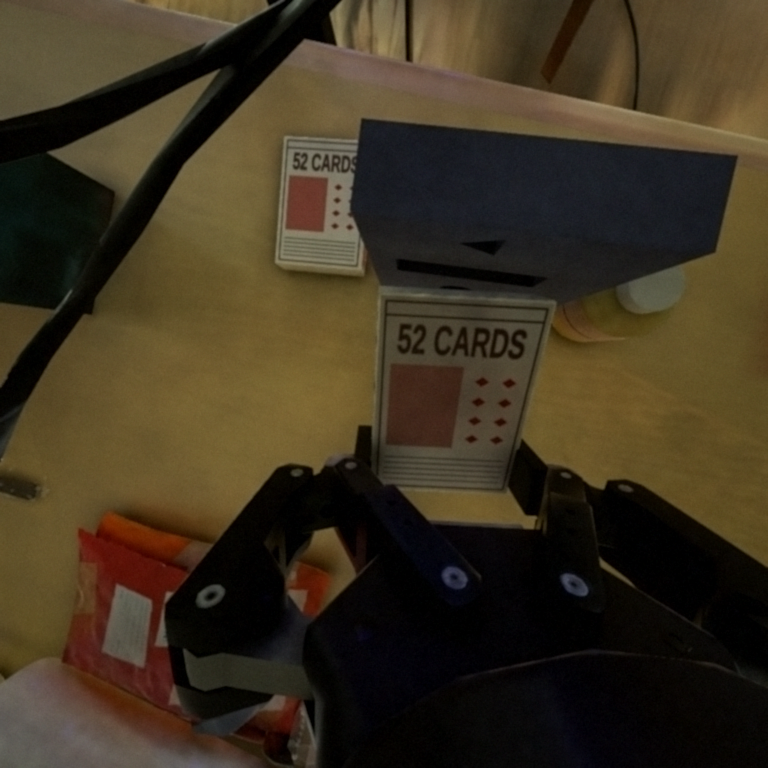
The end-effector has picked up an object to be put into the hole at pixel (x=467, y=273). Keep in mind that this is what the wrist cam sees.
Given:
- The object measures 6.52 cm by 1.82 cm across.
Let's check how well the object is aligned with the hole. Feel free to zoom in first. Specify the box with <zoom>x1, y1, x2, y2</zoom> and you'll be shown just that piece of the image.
<zoom>260, 90, 730, 560</zoom>
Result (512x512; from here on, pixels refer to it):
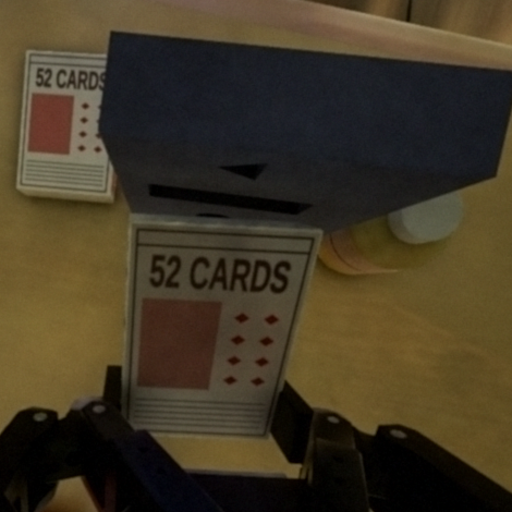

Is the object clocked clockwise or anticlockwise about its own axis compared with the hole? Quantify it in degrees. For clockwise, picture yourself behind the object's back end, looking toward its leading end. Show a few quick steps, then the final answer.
Across its leading end, its midline runs from (129, 216) to (312, 225)
Matched to the hole, that would run from (129, 214) to (316, 227)
So it's rolled about 6° clockwise
Answer: clockwise, 6°

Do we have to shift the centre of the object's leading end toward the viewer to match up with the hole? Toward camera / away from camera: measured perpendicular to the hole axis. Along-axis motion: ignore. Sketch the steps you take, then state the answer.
Leading end at (221, 221), hole at (225, 200)
Gap along the axis ≈ 14.6 mm
Pushed straight in, it lands at (228, 178)
Its miss has a component of 21.1 px toward the viewer
Scale that way ≈ 0.77 px/mm
Offset = 21.1 / 0.77 = 27.4 mm
Answer: no

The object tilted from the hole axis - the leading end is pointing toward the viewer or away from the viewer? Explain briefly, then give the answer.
If it were straight, the object would be seen about 78° from end-on
It's seen about 97° from end-on
Its back end leans 97 - 78 = 19° away from the viewer, so its leading end points toward the viewer
Answer: toward
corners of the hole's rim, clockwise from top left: (147, 183), (315, 204), (296, 215), (149, 196)
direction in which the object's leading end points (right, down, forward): [0.05, -0.91, -0.40]
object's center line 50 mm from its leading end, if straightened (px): (198, 358)
